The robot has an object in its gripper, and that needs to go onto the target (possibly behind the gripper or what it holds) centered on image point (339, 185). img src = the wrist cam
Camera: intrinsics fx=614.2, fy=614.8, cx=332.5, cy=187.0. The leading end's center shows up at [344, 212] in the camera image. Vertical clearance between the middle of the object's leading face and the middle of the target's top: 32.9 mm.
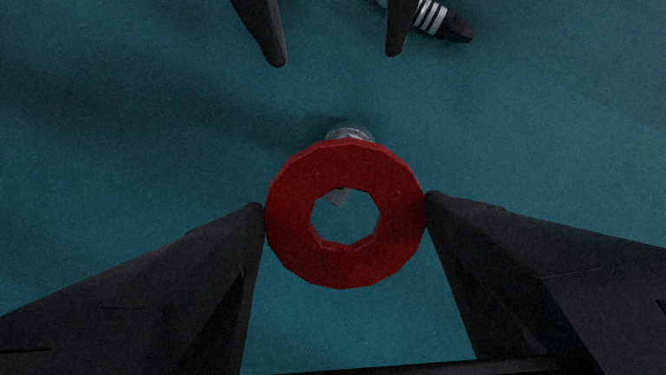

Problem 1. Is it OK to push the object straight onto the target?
No. Swing the object's rear end 7° left and 5° closer to the camera, pivoting on its leading end. Shift the object 3.0 mm left and 3.2 mm farther from the camera. Then push it straight on.
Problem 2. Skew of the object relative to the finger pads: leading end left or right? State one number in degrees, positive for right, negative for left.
-1
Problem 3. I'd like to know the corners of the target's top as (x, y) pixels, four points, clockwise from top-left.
[340, 162], [360, 174], [339, 207], [319, 195]
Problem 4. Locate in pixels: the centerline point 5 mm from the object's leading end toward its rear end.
[345, 221]
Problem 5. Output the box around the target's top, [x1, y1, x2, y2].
[319, 162, 360, 207]
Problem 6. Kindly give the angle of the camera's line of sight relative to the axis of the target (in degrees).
18°
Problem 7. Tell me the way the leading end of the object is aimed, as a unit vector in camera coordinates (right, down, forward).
[-0.02, -0.41, 0.91]
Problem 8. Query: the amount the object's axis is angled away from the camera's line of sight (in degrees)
27°
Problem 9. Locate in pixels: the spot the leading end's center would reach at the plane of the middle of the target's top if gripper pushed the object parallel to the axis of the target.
[351, 178]
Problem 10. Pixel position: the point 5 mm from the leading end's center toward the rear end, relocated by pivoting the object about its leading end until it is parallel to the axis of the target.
[343, 219]
